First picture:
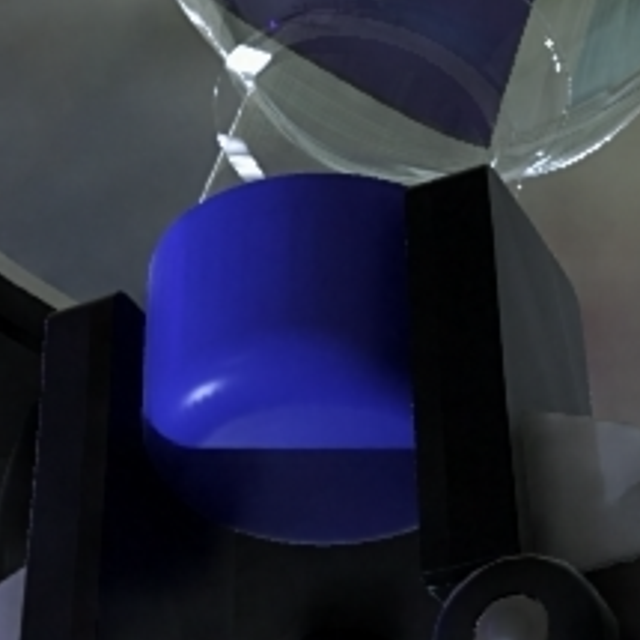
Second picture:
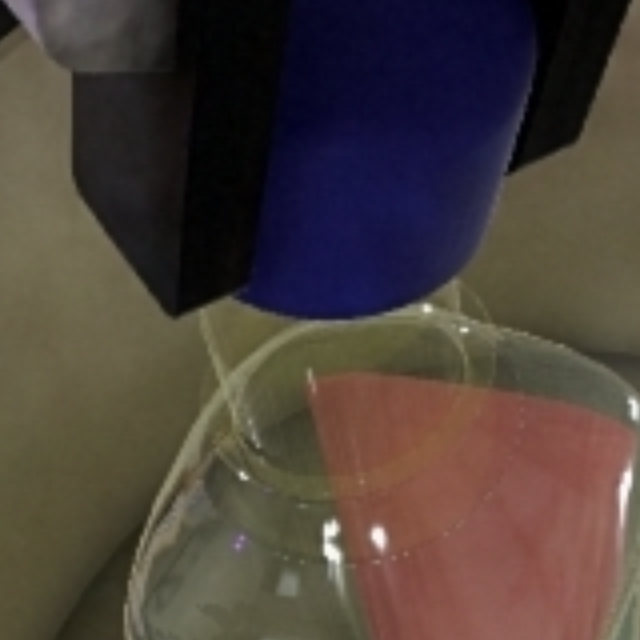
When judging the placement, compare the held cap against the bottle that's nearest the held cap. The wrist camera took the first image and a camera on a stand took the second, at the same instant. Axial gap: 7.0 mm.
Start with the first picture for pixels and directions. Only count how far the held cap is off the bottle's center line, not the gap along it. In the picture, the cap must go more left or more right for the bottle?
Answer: More left

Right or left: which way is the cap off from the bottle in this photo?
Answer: It's off to the right.

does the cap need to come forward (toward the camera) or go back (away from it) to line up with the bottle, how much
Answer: back, 4.2 mm

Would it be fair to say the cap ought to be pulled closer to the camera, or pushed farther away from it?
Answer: pushed
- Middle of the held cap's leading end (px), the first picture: (322, 281)
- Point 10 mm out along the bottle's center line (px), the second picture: (305, 207)
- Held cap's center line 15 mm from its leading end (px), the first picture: (322, 422)
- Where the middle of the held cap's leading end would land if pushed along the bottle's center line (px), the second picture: (336, 248)
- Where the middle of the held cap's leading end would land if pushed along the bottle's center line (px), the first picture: (343, 224)
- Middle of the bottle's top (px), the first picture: (325, 247)
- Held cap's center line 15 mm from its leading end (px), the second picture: (350, 58)
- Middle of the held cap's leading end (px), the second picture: (326, 195)
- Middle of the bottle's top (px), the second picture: (322, 282)
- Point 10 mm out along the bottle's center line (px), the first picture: (294, 329)
